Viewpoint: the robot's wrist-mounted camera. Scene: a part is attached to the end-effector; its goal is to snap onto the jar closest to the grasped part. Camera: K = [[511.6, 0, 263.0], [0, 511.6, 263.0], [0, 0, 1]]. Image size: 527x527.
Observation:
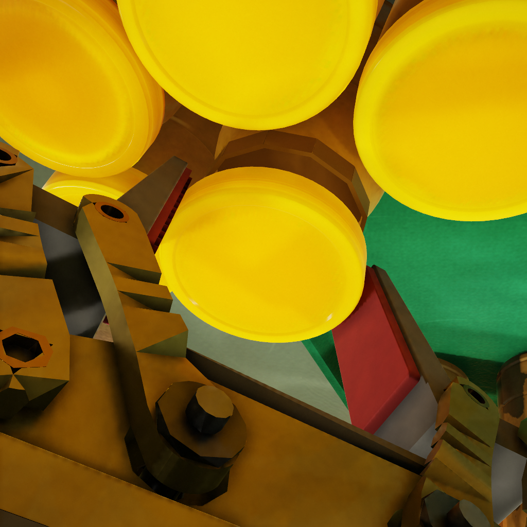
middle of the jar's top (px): [280, 216]
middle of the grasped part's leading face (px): [264, 253]
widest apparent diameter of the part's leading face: 201 px
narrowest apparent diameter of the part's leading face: 149 px
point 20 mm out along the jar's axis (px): [264, 263]
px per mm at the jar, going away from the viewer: 2.3
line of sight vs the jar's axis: 44.6 degrees
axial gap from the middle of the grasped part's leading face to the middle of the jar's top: 14.0 mm
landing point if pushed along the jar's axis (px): [276, 221]
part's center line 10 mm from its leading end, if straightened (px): [256, 278]
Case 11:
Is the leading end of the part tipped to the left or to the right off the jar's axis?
left
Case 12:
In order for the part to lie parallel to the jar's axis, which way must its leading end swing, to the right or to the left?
right
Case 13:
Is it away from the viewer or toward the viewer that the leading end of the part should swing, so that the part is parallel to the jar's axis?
toward
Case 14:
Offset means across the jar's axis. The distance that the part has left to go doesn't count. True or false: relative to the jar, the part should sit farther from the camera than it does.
False
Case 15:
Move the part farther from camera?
No
